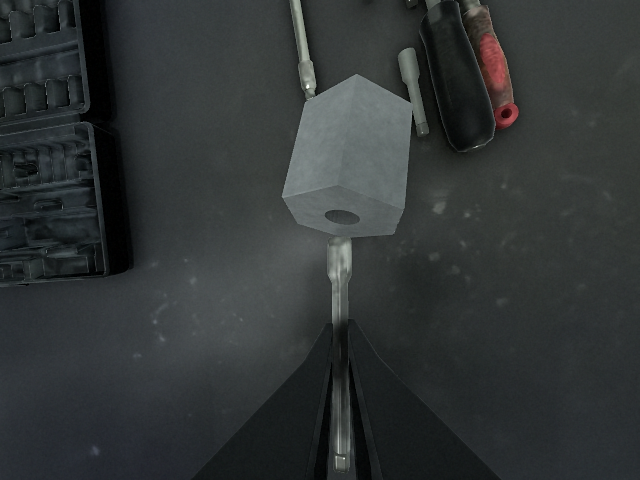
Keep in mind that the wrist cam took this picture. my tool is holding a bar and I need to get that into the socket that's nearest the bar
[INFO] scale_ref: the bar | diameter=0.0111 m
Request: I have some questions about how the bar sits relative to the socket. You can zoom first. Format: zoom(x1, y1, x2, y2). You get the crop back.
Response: zoom(280, 180, 420, 320)
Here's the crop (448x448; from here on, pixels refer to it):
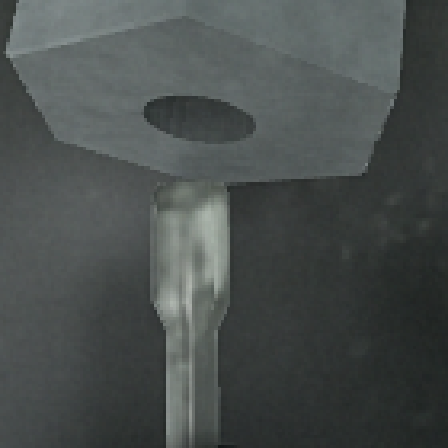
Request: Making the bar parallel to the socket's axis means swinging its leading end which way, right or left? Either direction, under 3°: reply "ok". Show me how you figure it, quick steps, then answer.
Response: Leading end at (190,184)
30 mm back along its center line: (192,394)
If it were straight, that would be at (156,392)
The difference has a component of 36.3 px right
At about 7.28 px/mm, that's 36.3 / 7.28 = 5.0 mm
Its back end leans asin(5.0 / 30) = 10° that way, so its leading end points left
So: Right
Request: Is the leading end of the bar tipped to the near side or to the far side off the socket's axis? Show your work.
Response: If it were straight, the bar would be seen about 71° from end-on
It's seen about 82° from end-on
Its back end leans 82 - 71 = 11° to the far side, so its leading end points to the near side
So: Near side
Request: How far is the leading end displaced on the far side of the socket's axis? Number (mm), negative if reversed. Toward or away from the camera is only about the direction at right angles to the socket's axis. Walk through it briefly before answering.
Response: Leading end at (190,184), socket at (198,120)
Gap along the axis ≈ 10.3 mm
Pushed straight in, it lands at (200,119)
Its miss has a component of 1.1 px to the near side
Scale that way ≈ 2.63 px/mm
Offset = 1.1 / 2.63 = 0.4 mm
So: -0.4
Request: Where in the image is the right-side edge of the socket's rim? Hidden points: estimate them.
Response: (255,129)
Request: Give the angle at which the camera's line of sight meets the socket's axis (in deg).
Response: 67°
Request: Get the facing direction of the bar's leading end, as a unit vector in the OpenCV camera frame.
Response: [0.00, -0.99, 0.14]
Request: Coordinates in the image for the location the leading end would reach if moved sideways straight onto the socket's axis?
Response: (188,184)
